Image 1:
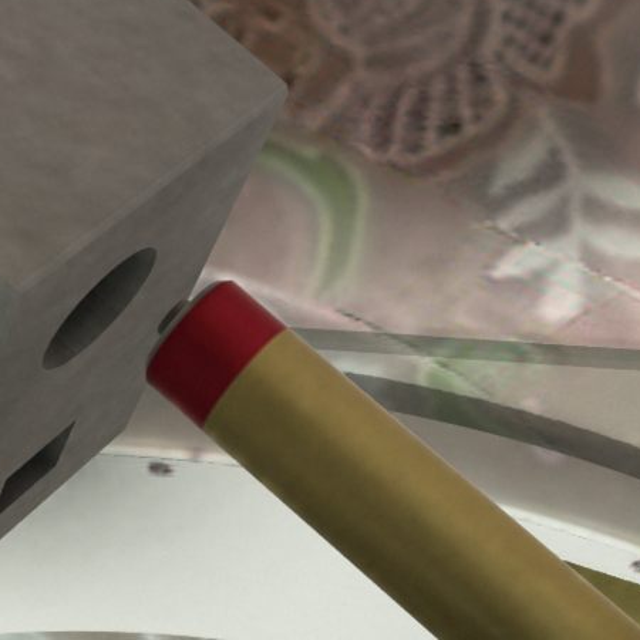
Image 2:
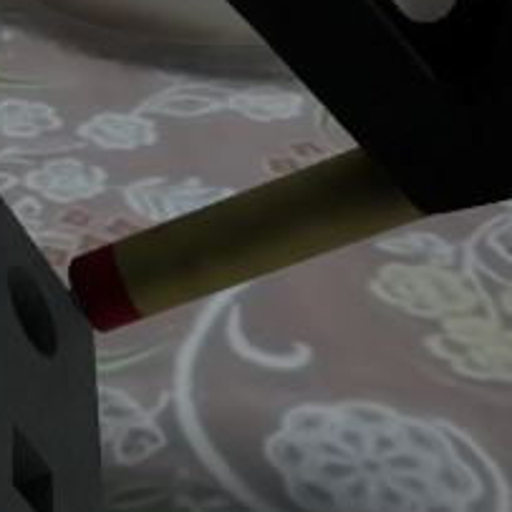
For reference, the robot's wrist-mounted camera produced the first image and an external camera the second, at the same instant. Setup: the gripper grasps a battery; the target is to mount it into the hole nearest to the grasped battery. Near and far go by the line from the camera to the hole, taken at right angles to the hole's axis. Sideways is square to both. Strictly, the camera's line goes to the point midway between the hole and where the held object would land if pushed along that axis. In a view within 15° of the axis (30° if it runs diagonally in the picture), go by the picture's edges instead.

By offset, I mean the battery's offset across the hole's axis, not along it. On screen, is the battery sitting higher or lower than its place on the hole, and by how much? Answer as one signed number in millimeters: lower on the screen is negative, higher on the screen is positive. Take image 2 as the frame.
-0.7 mm
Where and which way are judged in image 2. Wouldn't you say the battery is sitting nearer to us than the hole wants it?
No
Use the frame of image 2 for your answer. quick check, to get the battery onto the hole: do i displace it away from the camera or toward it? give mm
toward the camera, 3.3 mm
